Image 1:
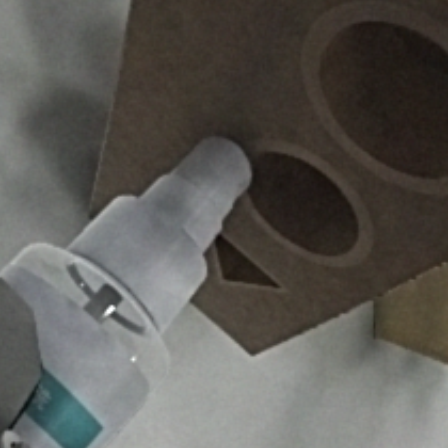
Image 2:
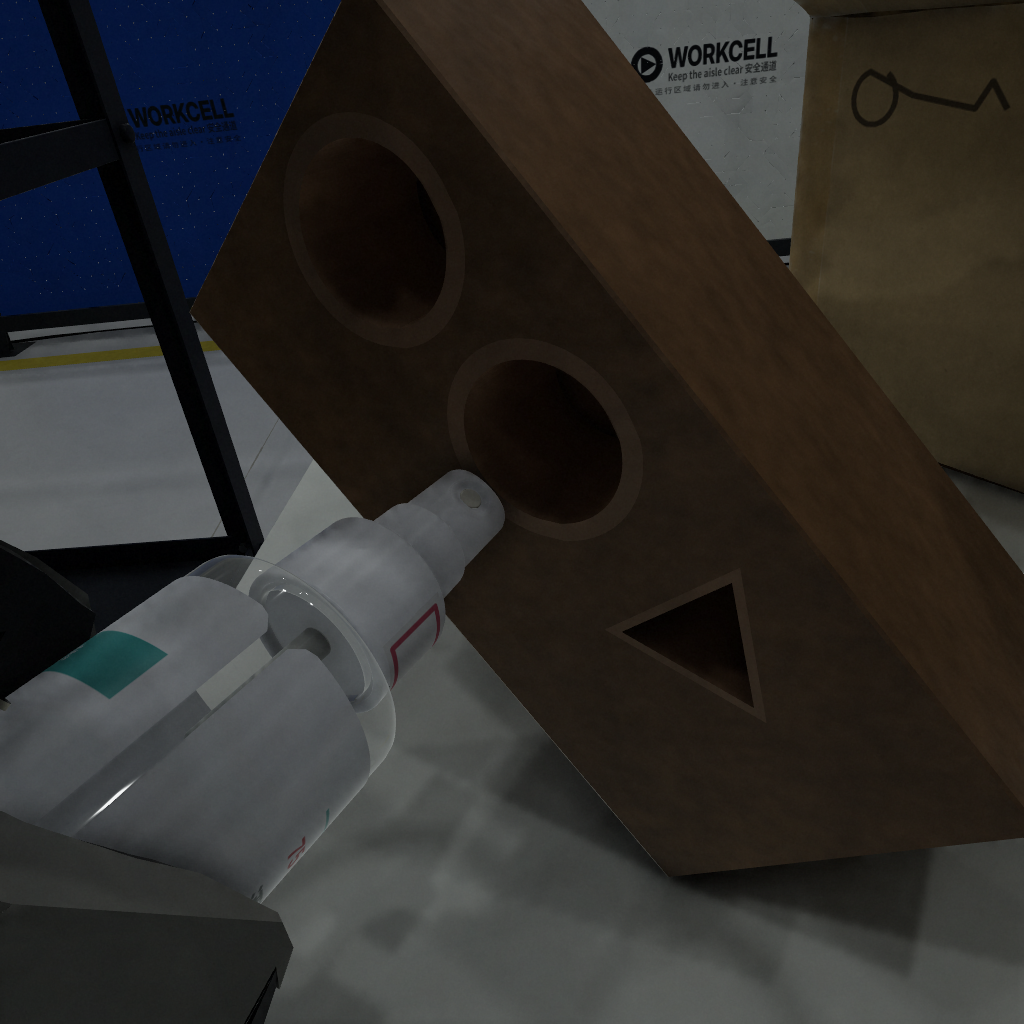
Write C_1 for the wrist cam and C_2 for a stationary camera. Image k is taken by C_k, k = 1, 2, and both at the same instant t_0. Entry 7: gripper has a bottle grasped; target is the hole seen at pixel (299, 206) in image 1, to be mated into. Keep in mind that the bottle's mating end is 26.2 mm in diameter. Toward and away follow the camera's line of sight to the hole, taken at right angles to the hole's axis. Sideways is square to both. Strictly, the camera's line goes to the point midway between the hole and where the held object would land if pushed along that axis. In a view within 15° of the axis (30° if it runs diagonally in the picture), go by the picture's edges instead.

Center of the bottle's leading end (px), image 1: (228, 159)
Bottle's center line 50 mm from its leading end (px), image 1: (92, 315)
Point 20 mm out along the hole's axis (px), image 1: (255, 266)
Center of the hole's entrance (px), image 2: (539, 445)
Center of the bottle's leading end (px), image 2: (474, 501)
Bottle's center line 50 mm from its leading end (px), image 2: (286, 669)
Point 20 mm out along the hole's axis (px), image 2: (476, 501)
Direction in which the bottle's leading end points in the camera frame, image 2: [0.52, -0.50, 0.69]
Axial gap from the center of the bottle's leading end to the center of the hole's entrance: 2.3 mm
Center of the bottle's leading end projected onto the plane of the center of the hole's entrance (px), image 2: (480, 495)
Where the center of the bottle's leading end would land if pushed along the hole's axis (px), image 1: (233, 153)
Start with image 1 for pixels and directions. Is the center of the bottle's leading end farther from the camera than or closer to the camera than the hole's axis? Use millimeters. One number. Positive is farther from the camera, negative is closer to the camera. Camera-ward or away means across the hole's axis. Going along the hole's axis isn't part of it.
0.4
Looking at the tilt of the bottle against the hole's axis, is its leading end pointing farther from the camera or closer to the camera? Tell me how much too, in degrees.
Closer, 0.2 deg
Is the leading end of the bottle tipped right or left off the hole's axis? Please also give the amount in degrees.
Right, 0.8 deg
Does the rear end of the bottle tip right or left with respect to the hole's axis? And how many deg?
Left, 0.8 deg
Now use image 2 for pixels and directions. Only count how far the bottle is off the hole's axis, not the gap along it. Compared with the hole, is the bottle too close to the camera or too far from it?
Too far
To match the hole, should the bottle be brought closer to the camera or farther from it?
Closer
